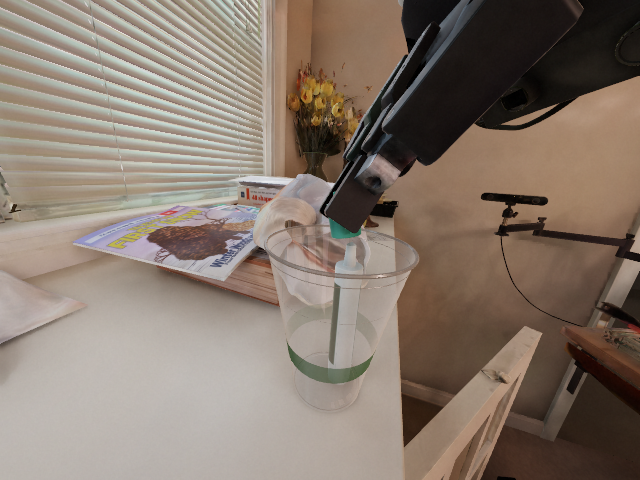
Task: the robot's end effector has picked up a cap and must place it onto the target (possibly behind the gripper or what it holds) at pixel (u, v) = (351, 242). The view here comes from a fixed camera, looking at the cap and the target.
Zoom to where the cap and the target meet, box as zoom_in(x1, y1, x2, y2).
zoom_in(300, 180, 400, 280)
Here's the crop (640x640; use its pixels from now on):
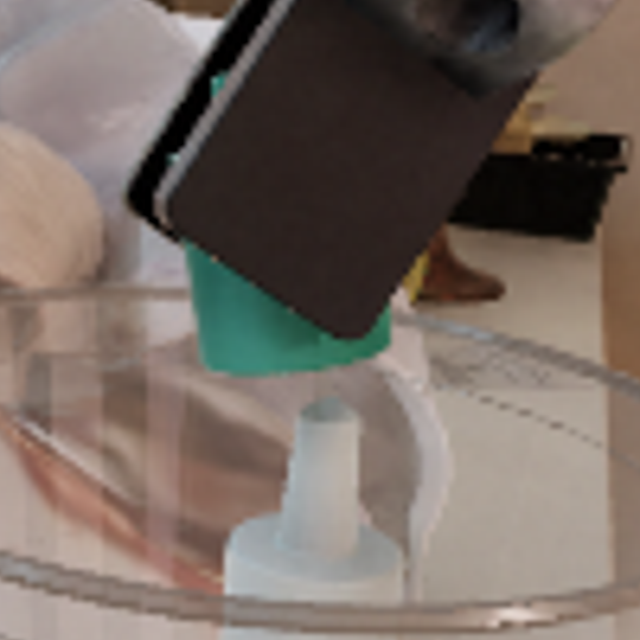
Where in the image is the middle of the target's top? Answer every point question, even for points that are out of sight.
[331, 401]
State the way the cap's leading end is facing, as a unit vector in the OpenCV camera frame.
[0.13, 0.98, 0.17]
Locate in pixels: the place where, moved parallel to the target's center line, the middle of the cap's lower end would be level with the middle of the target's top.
[291, 403]
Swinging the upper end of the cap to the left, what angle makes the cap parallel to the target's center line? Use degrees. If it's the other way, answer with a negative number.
-12
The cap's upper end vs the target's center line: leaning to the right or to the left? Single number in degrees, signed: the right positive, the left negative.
-12
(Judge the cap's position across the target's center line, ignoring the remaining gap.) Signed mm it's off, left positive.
3.8 mm
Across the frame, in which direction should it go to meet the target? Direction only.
right
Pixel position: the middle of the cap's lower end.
[296, 359]
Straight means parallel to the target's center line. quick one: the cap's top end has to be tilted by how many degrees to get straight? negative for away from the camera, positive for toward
+6°
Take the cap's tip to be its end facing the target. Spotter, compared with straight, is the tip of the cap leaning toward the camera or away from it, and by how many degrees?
Toward the camera, 6°
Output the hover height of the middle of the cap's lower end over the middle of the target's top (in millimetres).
4.6 mm
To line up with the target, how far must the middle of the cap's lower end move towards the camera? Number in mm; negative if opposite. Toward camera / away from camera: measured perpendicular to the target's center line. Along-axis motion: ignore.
-2.3
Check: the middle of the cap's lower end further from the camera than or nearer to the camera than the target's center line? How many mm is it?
nearer, 2.3 mm
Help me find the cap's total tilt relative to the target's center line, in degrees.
13°
